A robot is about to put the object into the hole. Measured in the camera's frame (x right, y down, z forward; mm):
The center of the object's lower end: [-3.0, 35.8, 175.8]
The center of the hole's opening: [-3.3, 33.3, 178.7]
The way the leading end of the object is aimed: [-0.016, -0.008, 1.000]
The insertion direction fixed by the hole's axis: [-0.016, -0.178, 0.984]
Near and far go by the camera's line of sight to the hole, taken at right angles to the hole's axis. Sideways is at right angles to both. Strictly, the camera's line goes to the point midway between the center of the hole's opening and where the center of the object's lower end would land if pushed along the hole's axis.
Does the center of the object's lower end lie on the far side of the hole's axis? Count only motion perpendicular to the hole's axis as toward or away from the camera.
yes
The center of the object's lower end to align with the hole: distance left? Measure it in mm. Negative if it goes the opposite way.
0.3
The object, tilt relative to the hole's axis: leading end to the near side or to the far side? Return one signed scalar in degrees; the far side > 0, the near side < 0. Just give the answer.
10
